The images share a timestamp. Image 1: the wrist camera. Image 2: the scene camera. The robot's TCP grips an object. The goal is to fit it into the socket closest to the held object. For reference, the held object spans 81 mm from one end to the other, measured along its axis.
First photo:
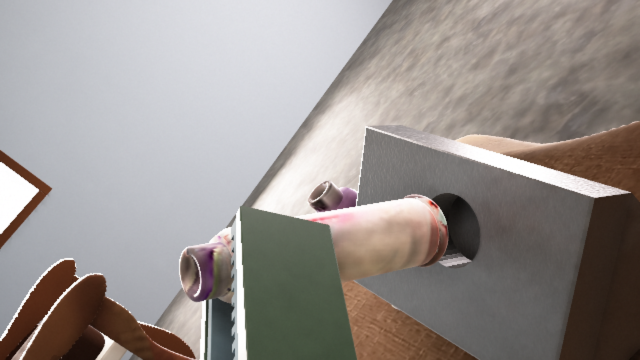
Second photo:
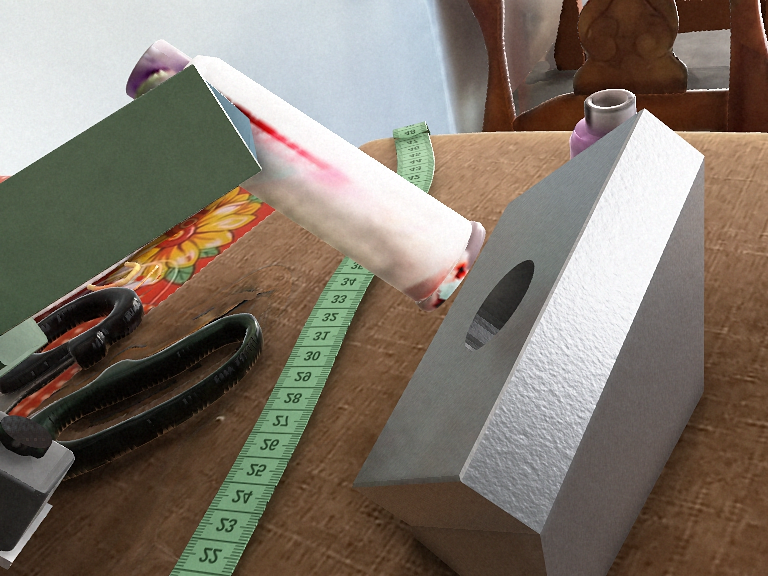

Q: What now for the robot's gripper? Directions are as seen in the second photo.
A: Move the object 0.1 cm toward the bottom of the picture and 0.2 cm further from the camera. Then push it straight in.
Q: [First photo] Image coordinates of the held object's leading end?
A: (421, 230)
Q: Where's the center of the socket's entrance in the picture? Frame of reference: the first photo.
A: (449, 230)
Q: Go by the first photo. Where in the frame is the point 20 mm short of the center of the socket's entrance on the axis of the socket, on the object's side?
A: (405, 237)
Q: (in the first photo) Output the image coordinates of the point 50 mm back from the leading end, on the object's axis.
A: (292, 251)
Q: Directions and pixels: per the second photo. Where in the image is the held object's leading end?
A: (455, 269)
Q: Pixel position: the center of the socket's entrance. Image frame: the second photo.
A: (498, 305)
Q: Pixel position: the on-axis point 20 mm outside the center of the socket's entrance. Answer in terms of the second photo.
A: (430, 256)
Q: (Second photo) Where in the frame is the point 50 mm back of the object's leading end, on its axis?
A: (270, 143)
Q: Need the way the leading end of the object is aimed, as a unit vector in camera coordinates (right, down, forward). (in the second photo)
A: [0.82, 0.55, 0.17]
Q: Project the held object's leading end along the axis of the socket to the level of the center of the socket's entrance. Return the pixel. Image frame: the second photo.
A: (502, 303)
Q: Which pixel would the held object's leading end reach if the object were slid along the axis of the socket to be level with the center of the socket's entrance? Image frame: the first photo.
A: (450, 225)
